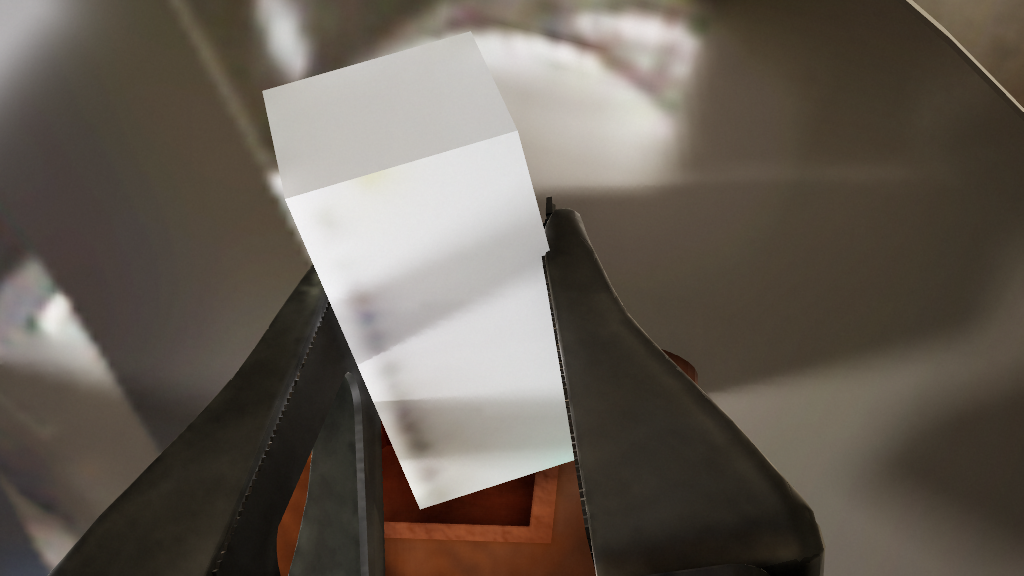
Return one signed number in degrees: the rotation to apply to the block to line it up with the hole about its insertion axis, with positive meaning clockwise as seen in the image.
22.1
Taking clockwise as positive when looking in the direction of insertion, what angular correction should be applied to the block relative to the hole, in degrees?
22.1°
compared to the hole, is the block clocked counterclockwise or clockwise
counterclockwise
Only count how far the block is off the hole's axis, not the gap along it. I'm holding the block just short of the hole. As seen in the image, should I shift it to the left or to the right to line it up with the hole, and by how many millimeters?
To the left, 9.5 mm
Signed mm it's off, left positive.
-9.5 mm
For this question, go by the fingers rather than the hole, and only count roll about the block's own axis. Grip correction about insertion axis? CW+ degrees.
+11.8°
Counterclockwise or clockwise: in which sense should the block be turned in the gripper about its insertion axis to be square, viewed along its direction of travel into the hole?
Clockwise
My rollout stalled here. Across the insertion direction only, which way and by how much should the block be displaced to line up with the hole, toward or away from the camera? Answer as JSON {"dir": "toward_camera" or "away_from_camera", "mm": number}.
{"dir": "toward_camera", "mm": 2.9}
